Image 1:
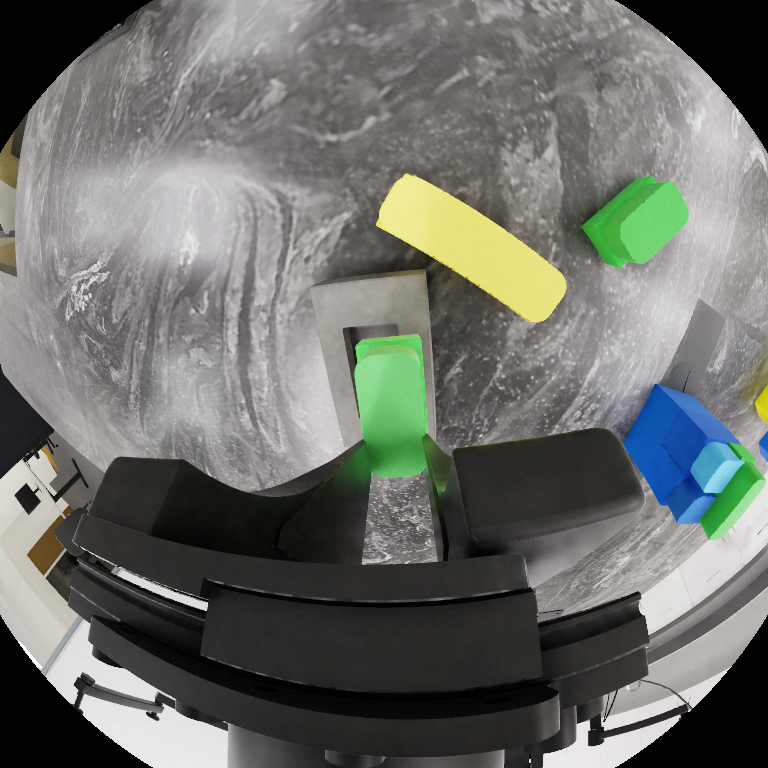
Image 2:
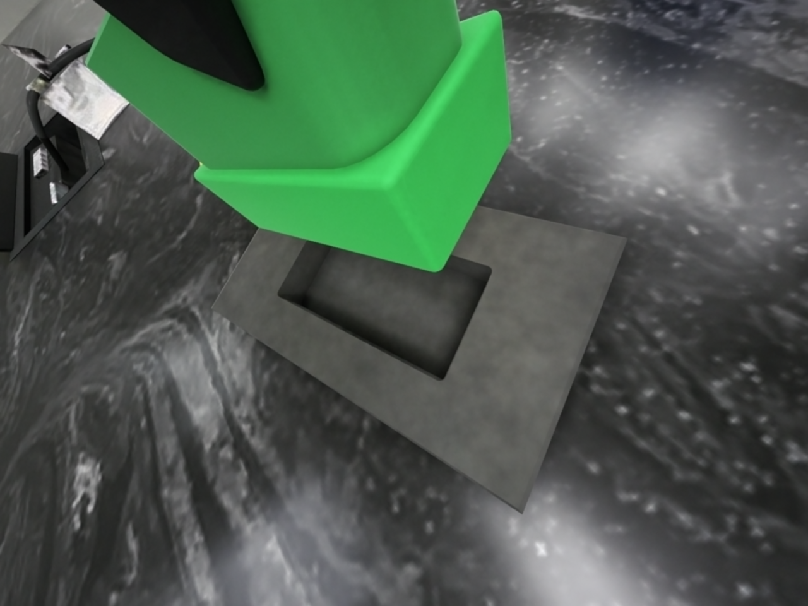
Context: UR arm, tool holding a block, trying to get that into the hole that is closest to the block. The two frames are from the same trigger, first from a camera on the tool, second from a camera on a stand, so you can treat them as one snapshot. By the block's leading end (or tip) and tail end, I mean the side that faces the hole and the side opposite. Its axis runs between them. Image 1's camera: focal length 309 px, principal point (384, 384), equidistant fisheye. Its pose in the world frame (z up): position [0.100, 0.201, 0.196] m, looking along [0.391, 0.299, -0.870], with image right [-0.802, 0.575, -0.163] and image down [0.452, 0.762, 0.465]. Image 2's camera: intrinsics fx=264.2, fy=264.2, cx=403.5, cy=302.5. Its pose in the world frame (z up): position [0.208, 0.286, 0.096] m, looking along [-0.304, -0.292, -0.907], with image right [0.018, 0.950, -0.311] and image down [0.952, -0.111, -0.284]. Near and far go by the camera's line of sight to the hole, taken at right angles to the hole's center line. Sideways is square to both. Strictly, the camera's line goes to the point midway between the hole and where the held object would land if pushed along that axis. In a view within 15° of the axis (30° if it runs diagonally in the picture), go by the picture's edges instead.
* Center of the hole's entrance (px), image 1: (376, 375)
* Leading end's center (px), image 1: (395, 393)
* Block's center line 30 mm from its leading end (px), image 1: (393, 413)
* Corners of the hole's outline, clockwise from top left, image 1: (342, 327), (397, 323), (407, 418), (359, 418)
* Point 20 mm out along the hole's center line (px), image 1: (370, 390)
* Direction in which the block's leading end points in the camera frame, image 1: [0.07, -0.28, 0.96]
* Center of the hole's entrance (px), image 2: (370, 283)
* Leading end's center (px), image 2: (356, 192)
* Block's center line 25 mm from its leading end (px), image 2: (272, 74)
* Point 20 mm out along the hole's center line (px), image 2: (335, 254)
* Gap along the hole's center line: 23.9 mm
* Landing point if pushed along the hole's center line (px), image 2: (391, 241)
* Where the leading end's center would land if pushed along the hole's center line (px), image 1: (400, 374)
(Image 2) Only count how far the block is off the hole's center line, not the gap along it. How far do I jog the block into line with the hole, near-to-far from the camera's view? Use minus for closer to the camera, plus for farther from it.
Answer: -6.2 mm
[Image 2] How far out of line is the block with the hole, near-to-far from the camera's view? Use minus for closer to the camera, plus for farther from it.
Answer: +6.2 mm
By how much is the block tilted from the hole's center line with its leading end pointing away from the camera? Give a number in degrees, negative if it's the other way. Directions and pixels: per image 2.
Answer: -12
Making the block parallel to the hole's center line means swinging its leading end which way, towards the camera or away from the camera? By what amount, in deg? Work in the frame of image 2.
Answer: Away, 12 deg
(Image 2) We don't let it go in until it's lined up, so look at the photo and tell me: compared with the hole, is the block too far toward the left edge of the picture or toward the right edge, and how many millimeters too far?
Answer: Toward the right edge, 14.1 mm
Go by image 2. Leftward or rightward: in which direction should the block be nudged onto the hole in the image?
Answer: Leftward
